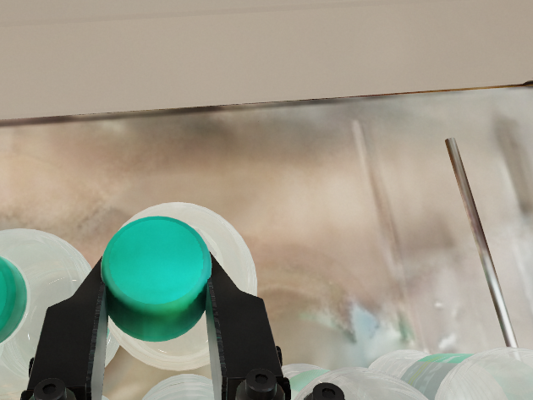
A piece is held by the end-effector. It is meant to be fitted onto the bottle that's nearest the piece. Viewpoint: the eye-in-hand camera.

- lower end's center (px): (156, 290)
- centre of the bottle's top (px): (178, 262)
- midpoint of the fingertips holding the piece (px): (156, 257)
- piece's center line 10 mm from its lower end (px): (156, 273)
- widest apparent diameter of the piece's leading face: 105 px
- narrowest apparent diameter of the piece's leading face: 98 px
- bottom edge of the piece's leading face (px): (154, 342)
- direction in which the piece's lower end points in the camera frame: [-0.05, 0.71, 0.71]

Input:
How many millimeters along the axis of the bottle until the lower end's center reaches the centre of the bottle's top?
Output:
Can't tell exactly from nearly end-on: roughly 12 to 33 mm. A look from the side would settle it.
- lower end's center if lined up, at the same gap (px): (179, 255)
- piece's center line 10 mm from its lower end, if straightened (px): (155, 287)

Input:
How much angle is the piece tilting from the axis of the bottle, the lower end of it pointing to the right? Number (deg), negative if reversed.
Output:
-0.9

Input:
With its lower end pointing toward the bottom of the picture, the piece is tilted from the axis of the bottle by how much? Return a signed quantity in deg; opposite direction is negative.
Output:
+21.8

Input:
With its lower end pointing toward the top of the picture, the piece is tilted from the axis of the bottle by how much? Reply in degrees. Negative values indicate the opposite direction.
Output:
-21.8

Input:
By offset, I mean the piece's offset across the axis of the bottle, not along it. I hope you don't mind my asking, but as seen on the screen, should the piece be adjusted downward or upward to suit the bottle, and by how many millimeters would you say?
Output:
Upward, 10 mm
